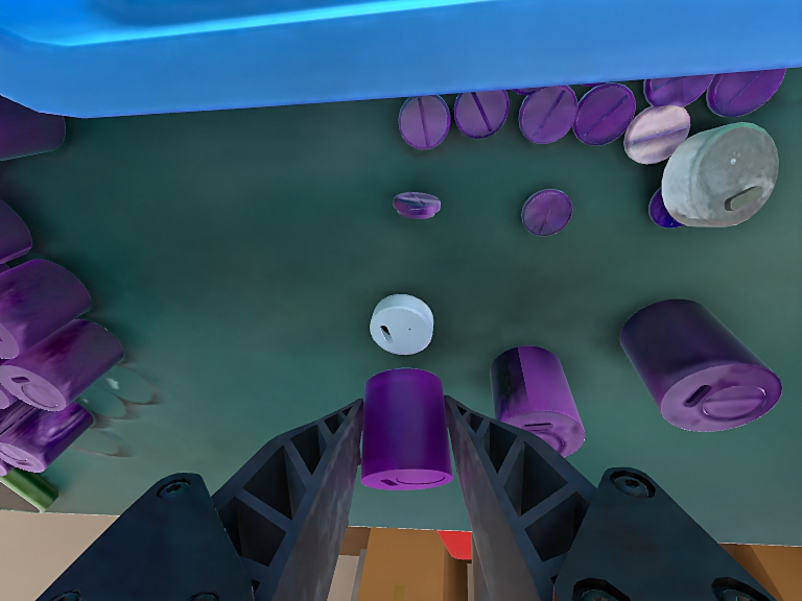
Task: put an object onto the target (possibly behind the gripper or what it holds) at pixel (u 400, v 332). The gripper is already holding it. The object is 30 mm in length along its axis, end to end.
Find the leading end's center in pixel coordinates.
[403, 386]
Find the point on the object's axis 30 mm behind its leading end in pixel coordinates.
[406, 480]
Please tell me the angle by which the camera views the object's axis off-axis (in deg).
65 degrees
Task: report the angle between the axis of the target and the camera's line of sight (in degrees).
40 degrees
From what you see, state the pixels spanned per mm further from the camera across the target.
2.1
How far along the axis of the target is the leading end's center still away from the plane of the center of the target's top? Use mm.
13 mm
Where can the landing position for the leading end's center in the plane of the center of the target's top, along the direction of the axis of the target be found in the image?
[407, 361]
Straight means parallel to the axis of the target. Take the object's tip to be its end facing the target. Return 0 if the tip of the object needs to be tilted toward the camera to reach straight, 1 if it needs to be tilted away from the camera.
1
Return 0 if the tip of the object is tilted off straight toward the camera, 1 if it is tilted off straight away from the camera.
0
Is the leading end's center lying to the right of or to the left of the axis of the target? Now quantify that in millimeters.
right, 5 mm
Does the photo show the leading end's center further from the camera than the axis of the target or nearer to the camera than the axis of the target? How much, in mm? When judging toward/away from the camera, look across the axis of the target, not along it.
further, 14 mm
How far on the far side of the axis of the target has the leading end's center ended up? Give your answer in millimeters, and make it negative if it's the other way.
14
